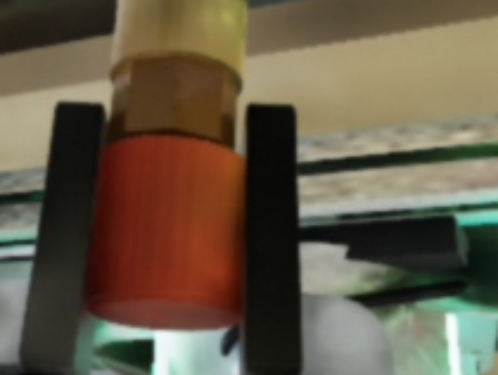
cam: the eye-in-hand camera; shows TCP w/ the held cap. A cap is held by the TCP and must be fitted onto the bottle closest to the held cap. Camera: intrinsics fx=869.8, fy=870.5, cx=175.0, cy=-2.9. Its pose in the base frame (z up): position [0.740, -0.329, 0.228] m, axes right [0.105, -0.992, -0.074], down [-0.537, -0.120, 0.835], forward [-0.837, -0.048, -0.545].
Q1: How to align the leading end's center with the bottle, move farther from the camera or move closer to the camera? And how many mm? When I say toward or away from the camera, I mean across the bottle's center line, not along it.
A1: 2 mm closer
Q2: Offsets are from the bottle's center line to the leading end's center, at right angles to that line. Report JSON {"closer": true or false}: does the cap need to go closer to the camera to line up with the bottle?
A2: {"closer": true}
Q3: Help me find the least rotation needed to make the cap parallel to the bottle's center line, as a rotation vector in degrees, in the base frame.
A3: [0, 1, 0]
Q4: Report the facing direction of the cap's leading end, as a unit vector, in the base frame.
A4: [0.02, 0.01, -1.00]
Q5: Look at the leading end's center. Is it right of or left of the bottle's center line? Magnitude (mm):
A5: 1 mm right
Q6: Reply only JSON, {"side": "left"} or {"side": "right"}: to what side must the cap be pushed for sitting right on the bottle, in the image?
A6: {"side": "left"}
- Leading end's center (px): [175, 165]
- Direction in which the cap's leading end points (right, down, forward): [0.07, -0.85, 0.53]
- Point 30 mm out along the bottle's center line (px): [152, 374]
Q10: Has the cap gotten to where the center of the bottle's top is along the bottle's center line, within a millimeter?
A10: Yes
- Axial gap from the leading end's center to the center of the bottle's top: 1 mm
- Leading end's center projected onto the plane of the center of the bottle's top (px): [175, 161]
